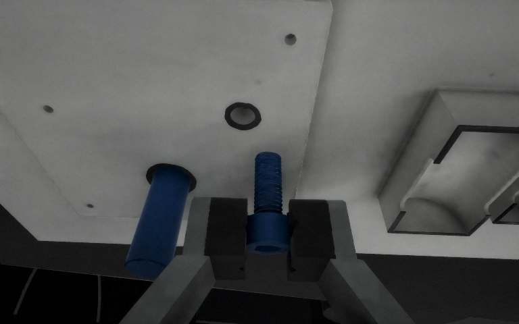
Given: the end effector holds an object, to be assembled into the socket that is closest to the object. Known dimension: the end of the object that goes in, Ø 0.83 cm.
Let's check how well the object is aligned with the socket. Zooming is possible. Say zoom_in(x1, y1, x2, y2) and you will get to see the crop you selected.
zoom_in(180, 60, 400, 280)
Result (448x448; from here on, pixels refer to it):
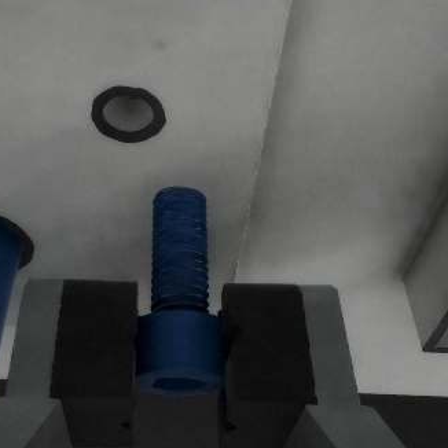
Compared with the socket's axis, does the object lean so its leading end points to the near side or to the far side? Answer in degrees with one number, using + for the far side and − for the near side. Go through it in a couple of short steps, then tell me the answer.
If it were straight, the object would be seen about 47° from end-on
It's seen about 59° from end-on
Its tail end leans 59 - 47 = 12° to the far side, so its leading end points to the near side
Final answer: -12
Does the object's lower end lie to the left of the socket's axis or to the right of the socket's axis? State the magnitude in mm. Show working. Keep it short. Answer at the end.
Leading end at (179, 198), socket at (128, 115)
Gap along the axis ≈ 19.2 mm
Pushed straight in, it lands at (180, 118)
Its miss has a component of 52.4 px right
Scale that way ≈ 5.76 px/mm
Offset = 52.4 / 5.76 = 9.1 mm
Final answer: Right, 9.1 mm
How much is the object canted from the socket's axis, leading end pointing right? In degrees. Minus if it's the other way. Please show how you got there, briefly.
Leading end at (179, 198)
20 mm back along its center line: (179, 323)
If it were straight, that would be at (178, 309)
The difference has a component of 2.4 px right
At about 7.42 px/mm, that's 2.4 / 7.42 = 0.3 mm
Its tail end leans asin(0.3 / 20) = 1° that way, so its leading end points left
Final answer: -1
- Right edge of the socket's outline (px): (153, 117)
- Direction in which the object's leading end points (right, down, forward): [0.02, -0.86, 0.51]
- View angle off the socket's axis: 40°
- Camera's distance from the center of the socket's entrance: 11.1 cm
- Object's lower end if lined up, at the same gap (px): (120, 196)
